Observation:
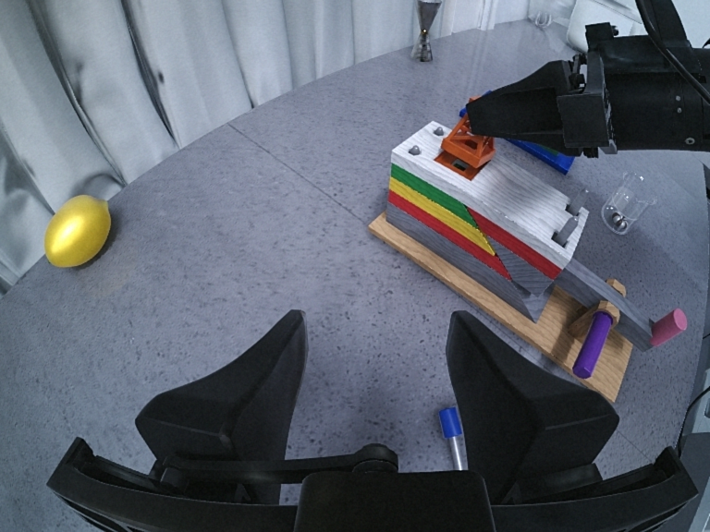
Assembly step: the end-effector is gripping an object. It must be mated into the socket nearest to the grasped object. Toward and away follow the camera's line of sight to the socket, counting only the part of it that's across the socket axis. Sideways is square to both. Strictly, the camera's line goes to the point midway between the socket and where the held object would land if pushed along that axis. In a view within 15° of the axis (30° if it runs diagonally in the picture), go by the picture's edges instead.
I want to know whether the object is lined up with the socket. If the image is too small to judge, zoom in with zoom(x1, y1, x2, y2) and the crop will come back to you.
zoom(410, 100, 520, 210)
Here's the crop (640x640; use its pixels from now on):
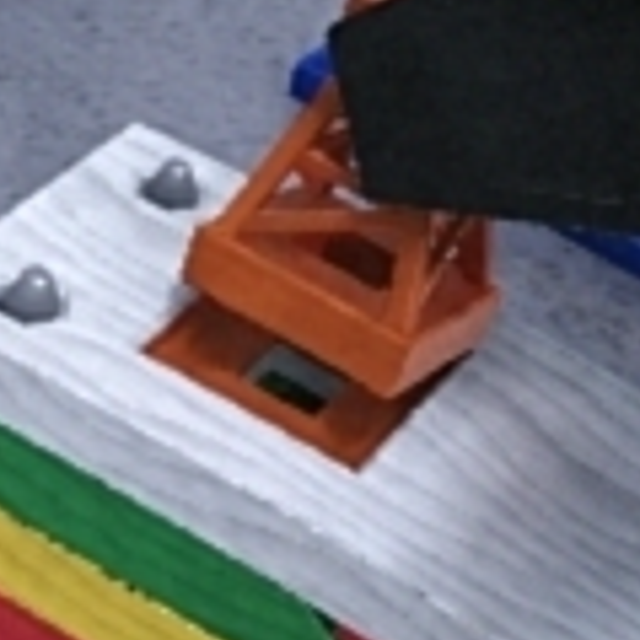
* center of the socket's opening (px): (304, 346)
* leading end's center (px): (334, 311)
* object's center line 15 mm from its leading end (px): (373, 206)
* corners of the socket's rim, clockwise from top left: (128, 344), (255, 236), (469, 351), (357, 473)
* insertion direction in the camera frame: [0.00, 0.53, 0.85]
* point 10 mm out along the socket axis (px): (322, 283)
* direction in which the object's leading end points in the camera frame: [-0.14, 0.66, 0.74]
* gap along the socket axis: 4.1 mm
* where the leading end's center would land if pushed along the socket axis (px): (327, 336)
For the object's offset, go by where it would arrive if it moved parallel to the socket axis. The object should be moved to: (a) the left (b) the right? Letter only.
a
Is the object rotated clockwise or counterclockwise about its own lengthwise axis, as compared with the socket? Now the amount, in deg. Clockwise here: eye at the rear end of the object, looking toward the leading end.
clockwise, 3°
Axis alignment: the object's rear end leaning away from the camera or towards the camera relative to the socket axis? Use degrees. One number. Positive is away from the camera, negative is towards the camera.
12
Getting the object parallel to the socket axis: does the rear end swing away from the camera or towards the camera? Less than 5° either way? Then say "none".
towards
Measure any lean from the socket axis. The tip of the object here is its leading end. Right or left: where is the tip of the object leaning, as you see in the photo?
left
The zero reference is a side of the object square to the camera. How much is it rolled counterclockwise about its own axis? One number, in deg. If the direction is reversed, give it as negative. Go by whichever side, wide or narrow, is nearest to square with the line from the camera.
-19
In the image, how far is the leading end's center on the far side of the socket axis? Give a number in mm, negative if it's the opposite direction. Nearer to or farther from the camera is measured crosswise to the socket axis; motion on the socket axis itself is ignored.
3.5
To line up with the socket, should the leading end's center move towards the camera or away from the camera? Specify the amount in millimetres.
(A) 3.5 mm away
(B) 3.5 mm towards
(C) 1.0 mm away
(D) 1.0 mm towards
B
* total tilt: 12°
